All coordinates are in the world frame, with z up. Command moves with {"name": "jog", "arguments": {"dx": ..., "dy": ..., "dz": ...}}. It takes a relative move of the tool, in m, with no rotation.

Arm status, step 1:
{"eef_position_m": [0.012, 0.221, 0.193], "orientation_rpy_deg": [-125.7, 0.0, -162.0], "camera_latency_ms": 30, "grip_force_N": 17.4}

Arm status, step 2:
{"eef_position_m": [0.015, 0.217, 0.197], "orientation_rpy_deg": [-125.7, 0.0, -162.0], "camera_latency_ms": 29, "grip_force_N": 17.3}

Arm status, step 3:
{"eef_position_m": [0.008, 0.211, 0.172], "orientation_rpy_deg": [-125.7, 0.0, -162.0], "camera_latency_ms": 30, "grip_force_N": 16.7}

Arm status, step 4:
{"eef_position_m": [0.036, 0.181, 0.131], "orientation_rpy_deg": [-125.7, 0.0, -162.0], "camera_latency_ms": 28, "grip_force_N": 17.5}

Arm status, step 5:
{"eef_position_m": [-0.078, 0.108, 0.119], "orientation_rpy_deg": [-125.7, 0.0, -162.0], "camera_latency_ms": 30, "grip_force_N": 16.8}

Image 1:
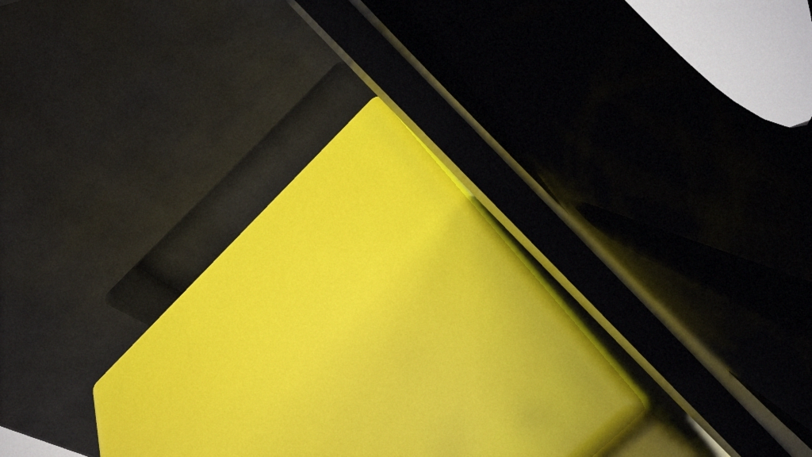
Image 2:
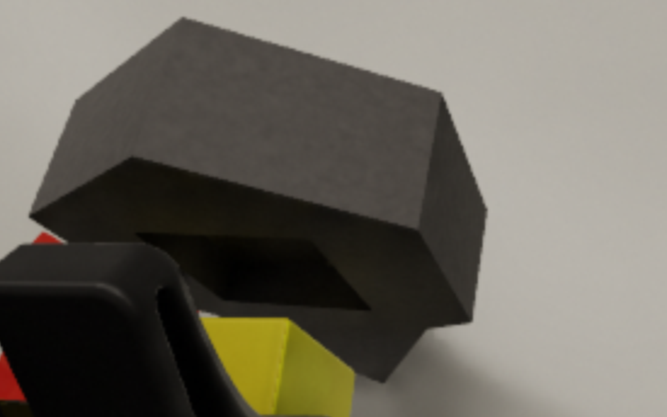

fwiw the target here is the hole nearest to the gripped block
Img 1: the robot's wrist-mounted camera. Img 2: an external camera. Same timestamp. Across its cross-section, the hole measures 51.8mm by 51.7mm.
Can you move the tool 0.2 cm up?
{"name": "jog", "arguments": {"dx": 0.000, "dy": 0.000, "dz": 0.002}}

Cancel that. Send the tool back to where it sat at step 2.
{"name": "jog", "arguments": {"dx": 0.093, "dy": 0.109, "dz": 0.078}}
